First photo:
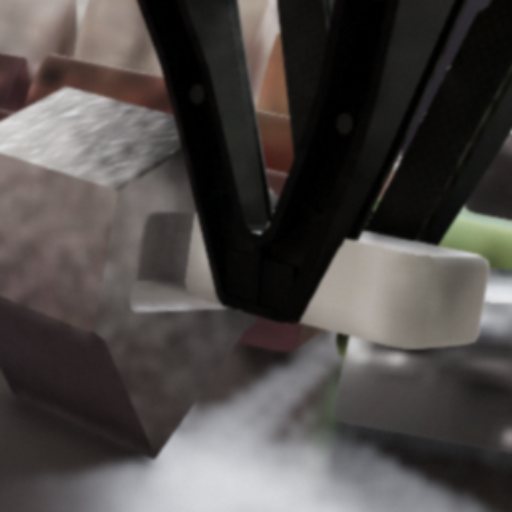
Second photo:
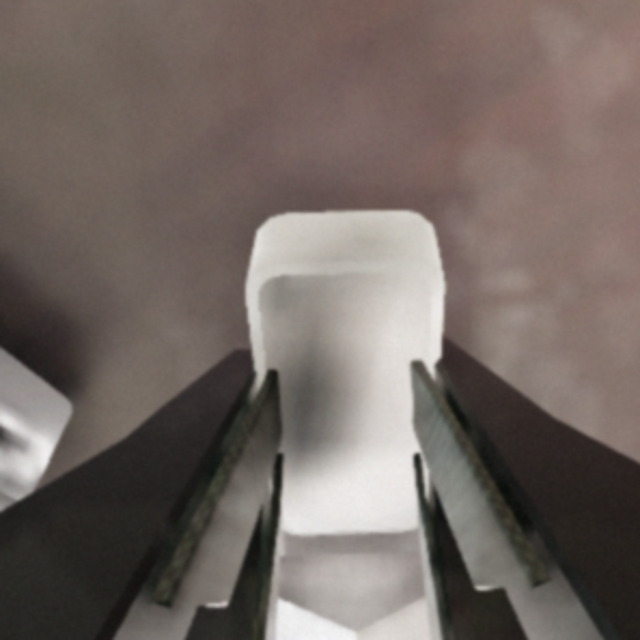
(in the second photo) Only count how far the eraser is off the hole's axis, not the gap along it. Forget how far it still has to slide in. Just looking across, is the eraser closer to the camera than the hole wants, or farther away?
closer
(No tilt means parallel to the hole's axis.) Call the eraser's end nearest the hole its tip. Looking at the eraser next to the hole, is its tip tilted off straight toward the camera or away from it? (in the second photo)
Its tip is tilted off away from the camera.
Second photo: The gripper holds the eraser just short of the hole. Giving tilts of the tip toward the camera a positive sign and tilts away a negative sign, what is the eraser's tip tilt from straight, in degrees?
-4°
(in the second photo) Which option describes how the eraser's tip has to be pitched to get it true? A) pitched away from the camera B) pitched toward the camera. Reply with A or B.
B
